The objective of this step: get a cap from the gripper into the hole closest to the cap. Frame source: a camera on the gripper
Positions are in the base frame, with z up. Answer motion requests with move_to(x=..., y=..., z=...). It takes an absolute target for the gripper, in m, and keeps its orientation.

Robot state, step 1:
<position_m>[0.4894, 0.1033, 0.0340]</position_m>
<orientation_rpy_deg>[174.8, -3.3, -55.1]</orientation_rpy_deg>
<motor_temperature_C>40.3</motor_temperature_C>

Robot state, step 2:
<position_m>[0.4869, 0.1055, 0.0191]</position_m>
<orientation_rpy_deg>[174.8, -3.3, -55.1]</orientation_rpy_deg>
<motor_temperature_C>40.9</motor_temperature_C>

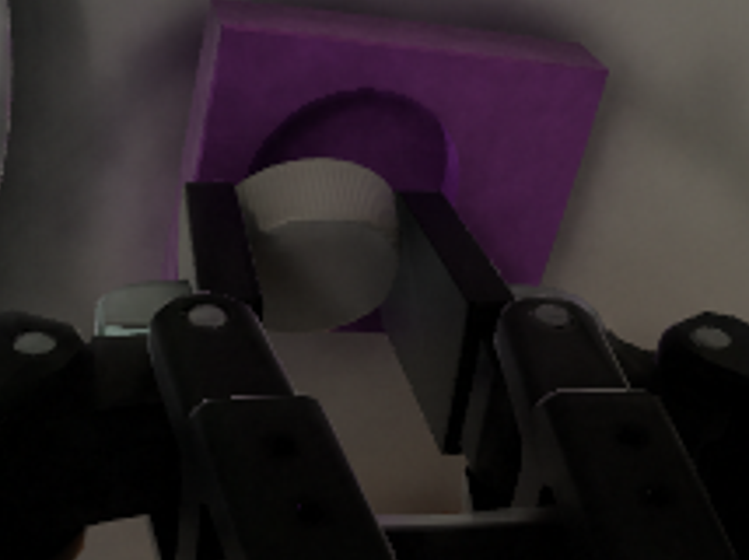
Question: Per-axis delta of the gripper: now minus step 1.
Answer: [-0.0025, 0.0022, -0.0149]
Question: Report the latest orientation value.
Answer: [174.8, -3.3, -55.1]
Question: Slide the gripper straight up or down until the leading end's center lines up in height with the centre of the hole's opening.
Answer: move_to(x=0.4869, y=0.1055, z=0.0144)
